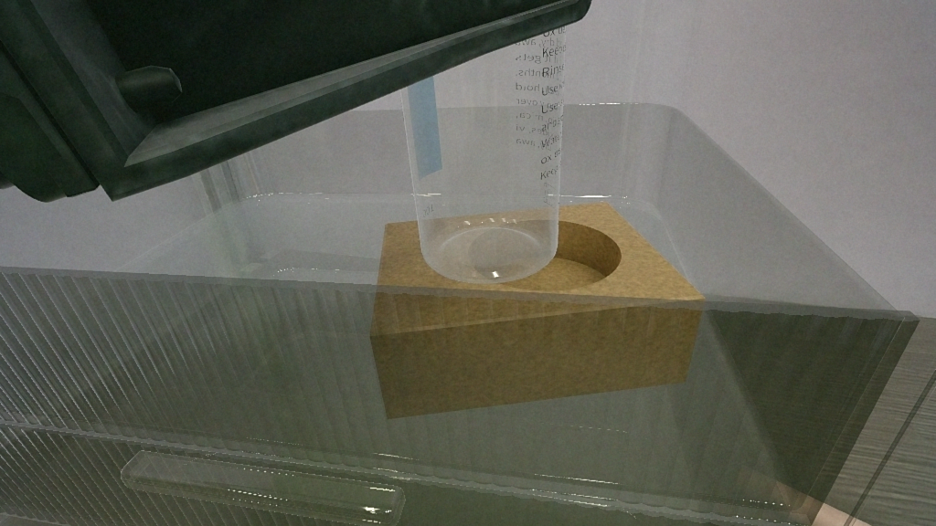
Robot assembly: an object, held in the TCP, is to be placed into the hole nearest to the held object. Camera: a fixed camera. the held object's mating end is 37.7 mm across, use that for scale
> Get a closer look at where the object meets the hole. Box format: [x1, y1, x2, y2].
[260, 0, 690, 430]
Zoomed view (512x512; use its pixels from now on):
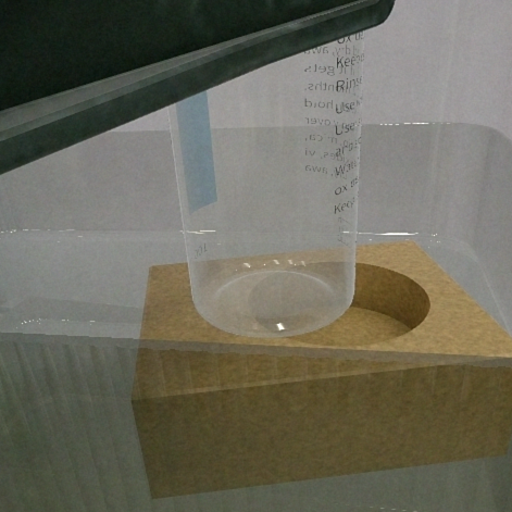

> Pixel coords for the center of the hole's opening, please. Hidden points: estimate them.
[336, 297]

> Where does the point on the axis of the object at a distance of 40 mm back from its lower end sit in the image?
[264, 124]

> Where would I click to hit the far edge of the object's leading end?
[276, 266]

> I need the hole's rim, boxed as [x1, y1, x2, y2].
[247, 261, 430, 346]

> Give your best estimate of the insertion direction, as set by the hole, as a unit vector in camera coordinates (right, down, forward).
[0.06, 0.87, 0.49]

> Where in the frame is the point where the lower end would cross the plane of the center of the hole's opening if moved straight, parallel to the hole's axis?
[273, 306]

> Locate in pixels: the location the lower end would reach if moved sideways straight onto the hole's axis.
[336, 290]

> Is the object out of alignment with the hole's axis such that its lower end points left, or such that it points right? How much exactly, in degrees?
0°

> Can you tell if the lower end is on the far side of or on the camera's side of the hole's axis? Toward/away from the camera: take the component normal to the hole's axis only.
camera's side

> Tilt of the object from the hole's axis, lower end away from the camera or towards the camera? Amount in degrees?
away, 1°

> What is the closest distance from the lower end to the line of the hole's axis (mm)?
16 mm
